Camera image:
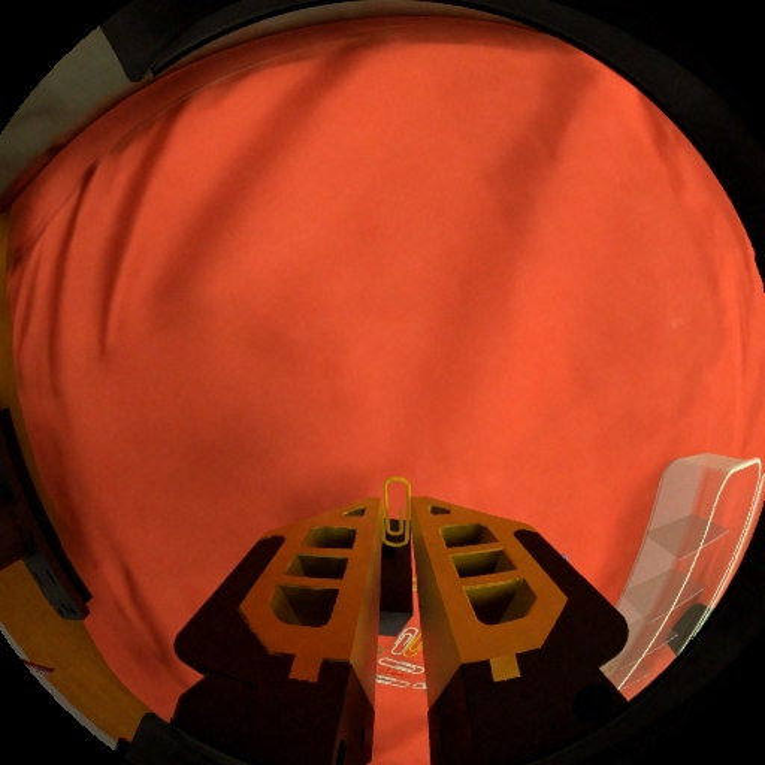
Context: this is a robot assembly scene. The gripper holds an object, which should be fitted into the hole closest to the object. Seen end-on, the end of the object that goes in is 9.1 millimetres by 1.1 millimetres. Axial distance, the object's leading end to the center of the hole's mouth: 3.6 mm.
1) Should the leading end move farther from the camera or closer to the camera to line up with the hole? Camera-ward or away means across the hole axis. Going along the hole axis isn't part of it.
closer
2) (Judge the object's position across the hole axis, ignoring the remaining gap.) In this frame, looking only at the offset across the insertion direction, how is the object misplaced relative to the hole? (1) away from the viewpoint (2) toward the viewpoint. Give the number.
1
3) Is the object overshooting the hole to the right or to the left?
right
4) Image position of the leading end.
[395, 545]
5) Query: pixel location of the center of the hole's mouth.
[375, 550]
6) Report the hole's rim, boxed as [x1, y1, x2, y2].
[354, 540, 395, 560]
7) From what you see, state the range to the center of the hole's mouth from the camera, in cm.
11.5 cm
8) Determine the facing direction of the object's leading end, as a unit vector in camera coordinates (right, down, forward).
[0.05, 0.88, 0.47]
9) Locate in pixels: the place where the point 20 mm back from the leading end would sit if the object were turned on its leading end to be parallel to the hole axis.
[408, 511]
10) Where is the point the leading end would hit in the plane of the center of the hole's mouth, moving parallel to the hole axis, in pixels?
[393, 551]
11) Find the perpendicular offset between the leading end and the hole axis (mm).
6
